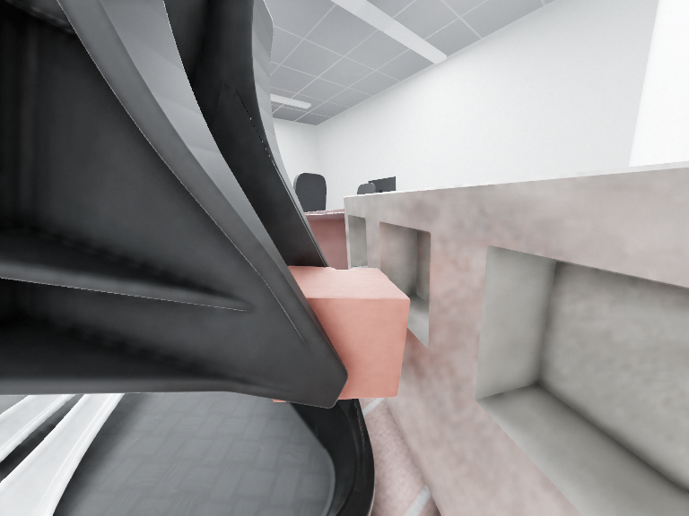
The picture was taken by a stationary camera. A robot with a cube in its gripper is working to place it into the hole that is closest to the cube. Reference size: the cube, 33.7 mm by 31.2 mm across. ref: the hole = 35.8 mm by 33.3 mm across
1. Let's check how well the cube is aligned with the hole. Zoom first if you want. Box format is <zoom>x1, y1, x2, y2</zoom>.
<zoom>180, 96, 600, 516</zoom>
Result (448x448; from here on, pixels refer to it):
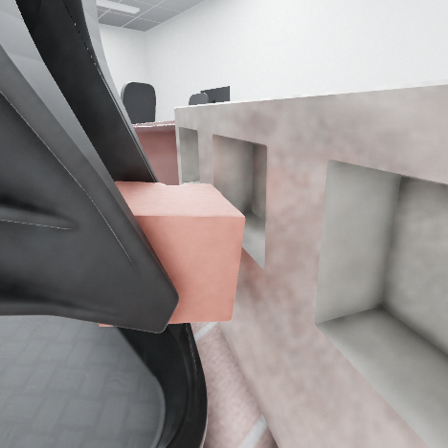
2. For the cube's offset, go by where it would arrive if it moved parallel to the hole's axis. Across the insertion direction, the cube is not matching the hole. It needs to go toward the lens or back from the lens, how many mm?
Toward the lens, 7.9 mm.
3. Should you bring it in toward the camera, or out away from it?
In toward the camera
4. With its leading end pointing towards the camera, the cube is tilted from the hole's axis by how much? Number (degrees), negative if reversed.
1
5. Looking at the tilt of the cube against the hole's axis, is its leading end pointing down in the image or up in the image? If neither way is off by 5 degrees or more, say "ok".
down
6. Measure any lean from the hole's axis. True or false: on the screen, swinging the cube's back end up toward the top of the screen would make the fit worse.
True
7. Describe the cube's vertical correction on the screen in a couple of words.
Move it up
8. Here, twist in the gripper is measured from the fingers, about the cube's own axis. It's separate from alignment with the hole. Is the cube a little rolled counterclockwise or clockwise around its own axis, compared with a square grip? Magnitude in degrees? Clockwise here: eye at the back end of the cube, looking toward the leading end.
5 degrees counterclockwise
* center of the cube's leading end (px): (221, 242)
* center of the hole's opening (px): (234, 191)
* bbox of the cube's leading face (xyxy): [204, 183, 248, 322]
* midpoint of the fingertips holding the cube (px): (173, 265)
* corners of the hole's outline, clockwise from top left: (212, 133), (267, 145), (264, 270), (214, 217)
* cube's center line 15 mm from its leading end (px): (176, 242)
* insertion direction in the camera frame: [0.97, -0.12, 0.19]
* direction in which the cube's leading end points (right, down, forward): [0.99, 0.04, 0.14]
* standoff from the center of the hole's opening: 4.6 mm
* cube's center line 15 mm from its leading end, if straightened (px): (176, 250)
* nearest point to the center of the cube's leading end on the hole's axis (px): (220, 192)
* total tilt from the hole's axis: 10 degrees
